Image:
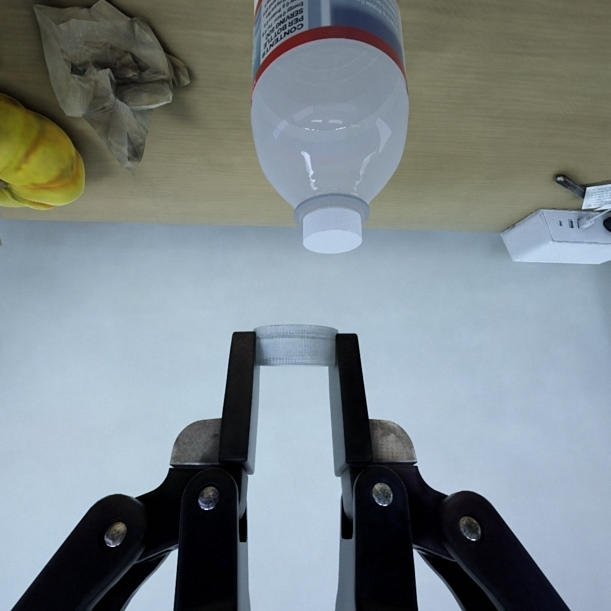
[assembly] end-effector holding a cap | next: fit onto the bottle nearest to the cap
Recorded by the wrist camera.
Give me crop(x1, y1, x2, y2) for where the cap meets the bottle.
crop(180, 160, 400, 380)
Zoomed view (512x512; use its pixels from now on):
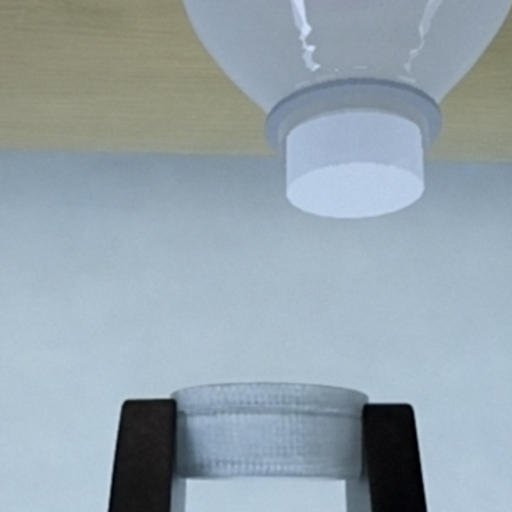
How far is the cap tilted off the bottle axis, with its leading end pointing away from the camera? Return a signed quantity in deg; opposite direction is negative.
-0.6
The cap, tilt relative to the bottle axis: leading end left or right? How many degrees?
1.0° right
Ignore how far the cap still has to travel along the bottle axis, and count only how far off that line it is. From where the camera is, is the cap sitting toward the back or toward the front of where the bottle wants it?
front
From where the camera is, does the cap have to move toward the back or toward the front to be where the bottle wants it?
back
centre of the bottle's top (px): (354, 193)
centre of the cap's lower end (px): (269, 396)
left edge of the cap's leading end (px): (171, 396)
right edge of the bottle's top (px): (423, 191)
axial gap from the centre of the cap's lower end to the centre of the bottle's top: 3.4 cm
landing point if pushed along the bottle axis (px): (268, 173)
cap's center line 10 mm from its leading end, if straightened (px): (270, 468)
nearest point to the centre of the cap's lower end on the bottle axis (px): (361, 403)
